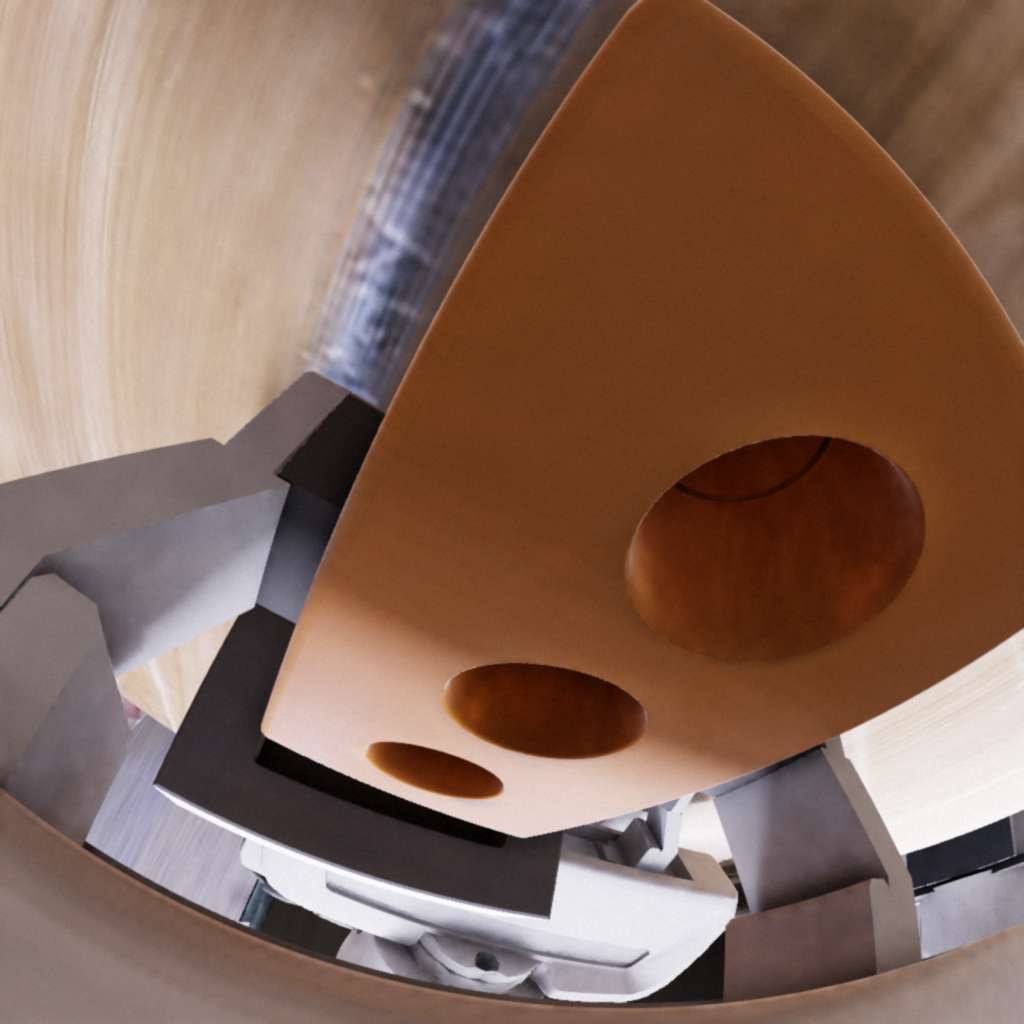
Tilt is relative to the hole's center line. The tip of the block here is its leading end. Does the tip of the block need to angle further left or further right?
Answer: Further right
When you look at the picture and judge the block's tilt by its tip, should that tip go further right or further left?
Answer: The tip should go further right.
